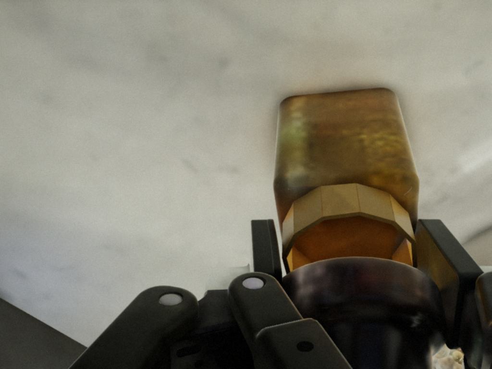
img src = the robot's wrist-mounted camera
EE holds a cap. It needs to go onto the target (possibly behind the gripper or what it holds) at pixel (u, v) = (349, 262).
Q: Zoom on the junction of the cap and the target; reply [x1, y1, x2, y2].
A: [212, 89, 492, 369]
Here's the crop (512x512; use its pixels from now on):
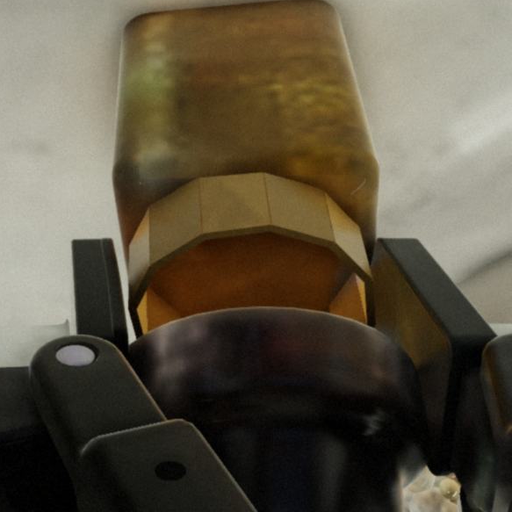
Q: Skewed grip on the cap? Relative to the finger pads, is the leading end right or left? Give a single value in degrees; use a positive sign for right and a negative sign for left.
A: 4
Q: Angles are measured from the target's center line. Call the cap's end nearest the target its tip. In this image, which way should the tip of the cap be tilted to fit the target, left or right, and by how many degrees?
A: Left, 2 degrees
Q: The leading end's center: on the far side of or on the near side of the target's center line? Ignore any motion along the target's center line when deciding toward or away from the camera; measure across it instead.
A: Far side
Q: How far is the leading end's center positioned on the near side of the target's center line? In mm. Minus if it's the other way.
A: -3
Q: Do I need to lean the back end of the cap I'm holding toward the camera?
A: Yes.
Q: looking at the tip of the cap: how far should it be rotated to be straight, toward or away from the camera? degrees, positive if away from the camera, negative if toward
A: +10°
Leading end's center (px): x=257, y=376
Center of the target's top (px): x=251, y=316
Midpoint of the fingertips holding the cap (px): x=234, y=286
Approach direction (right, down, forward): [0.06, -0.62, 0.78]
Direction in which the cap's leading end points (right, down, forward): [0.06, -0.76, 0.65]
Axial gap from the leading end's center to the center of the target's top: 9 mm
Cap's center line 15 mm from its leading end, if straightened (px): x=267, y=459
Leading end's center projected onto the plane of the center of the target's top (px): x=252, y=331
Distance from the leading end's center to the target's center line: 3 mm
